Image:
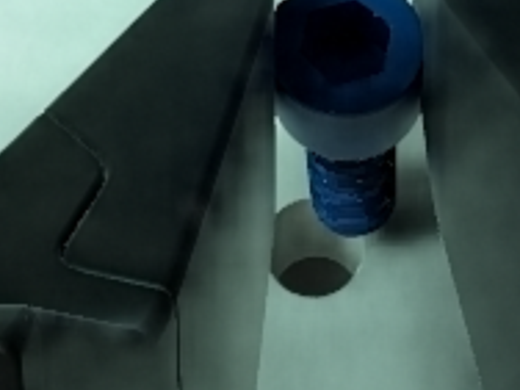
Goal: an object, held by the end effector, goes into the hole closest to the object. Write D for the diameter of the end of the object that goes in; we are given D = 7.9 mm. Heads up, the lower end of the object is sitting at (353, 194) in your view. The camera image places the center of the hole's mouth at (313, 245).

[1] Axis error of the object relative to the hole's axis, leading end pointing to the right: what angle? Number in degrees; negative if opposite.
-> 1

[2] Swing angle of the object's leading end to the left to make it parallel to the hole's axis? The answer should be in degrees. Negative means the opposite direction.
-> 1

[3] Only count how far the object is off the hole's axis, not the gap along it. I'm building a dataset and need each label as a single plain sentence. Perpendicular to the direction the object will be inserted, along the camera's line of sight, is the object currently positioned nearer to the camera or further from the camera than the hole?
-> It is positioned further from the camera.

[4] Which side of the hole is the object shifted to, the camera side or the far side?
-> The far side, 3.1 mm.
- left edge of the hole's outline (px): (264, 246)
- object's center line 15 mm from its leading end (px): (349, 117)
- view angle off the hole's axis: 22°
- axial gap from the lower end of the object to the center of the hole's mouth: 4.1 mm
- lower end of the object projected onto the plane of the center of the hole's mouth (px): (353, 212)
